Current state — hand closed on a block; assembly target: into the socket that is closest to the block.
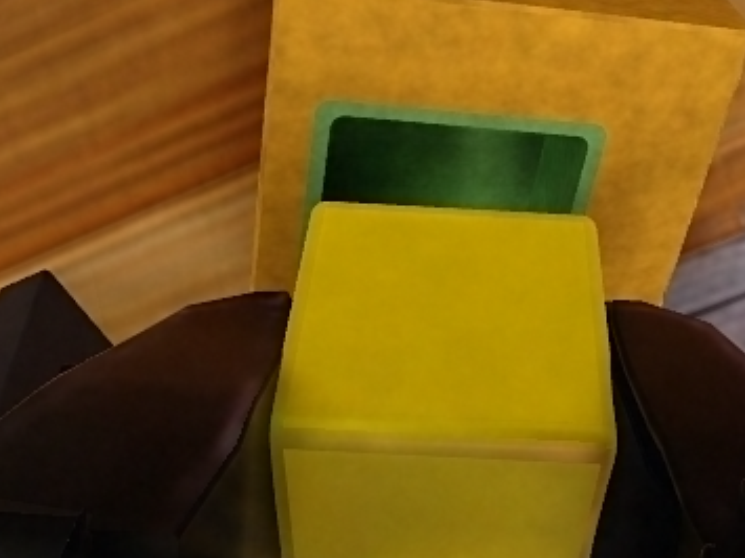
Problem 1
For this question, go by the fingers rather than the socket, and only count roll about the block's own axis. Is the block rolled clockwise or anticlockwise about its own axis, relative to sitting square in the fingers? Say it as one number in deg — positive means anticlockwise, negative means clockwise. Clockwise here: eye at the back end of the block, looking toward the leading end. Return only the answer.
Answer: 1
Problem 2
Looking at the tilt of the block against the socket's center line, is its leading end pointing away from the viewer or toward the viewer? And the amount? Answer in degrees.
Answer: 7° toward
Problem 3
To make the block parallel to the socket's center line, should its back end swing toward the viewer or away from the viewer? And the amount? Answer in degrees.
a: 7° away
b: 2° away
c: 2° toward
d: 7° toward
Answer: d
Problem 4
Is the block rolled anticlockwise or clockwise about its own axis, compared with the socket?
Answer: anticlockwise
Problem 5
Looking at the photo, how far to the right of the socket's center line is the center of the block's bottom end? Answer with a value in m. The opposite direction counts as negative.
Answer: -0.0008
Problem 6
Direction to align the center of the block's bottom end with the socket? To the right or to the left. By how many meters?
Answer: 0.0008 m right
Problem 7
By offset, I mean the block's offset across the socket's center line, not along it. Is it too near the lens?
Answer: Yes
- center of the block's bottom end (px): (449, 293)
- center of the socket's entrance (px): (444, 230)
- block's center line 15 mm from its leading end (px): (444, 400)
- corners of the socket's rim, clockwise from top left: (331, 114), (591, 137), (539, 328), (306, 318)
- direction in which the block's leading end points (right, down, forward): [0.02, -0.64, 0.77]
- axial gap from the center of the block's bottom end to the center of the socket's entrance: 0.0154 m
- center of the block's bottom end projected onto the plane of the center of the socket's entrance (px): (435, 216)
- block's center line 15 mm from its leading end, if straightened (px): (467, 386)
